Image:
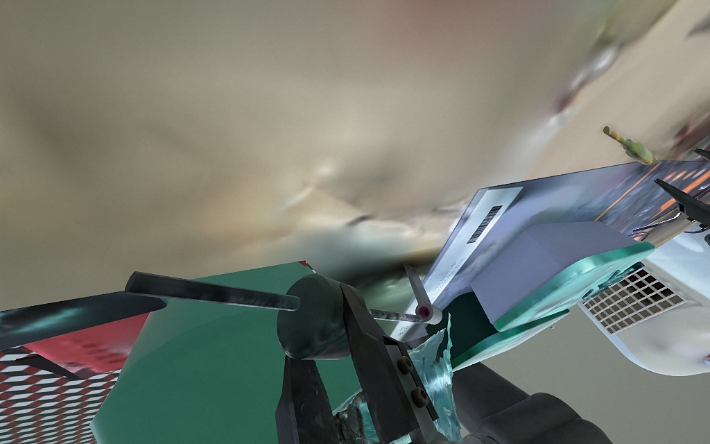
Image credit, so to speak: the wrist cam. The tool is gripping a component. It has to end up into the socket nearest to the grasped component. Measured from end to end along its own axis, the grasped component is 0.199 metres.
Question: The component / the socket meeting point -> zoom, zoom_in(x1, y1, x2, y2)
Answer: zoom_in(360, 270, 460, 370)
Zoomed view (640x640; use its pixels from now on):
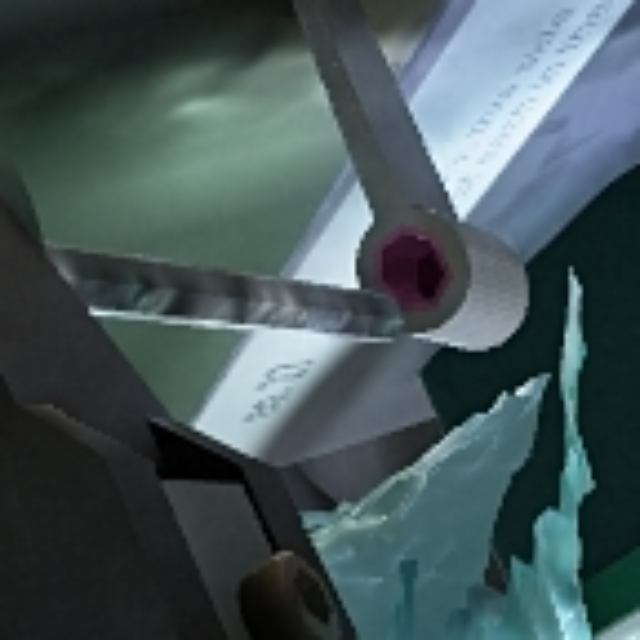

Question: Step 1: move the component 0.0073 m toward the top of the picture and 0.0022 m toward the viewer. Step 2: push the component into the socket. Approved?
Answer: Yes. It's already straight, so go ahead.

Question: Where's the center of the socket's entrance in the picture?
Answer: [411, 268]

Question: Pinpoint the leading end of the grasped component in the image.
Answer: [381, 318]

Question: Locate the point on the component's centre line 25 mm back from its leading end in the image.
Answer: [292, 294]

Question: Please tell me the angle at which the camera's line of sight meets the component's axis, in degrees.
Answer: 25

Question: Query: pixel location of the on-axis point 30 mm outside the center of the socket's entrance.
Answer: [314, 237]

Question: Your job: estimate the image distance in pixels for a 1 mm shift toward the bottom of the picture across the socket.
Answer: 7.7

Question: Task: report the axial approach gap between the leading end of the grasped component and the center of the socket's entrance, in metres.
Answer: 0.0018

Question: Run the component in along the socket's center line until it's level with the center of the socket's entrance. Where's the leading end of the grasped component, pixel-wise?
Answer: [386, 319]

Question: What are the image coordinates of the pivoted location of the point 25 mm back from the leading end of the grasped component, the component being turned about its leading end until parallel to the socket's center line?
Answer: [297, 297]

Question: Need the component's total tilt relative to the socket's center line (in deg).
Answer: 2
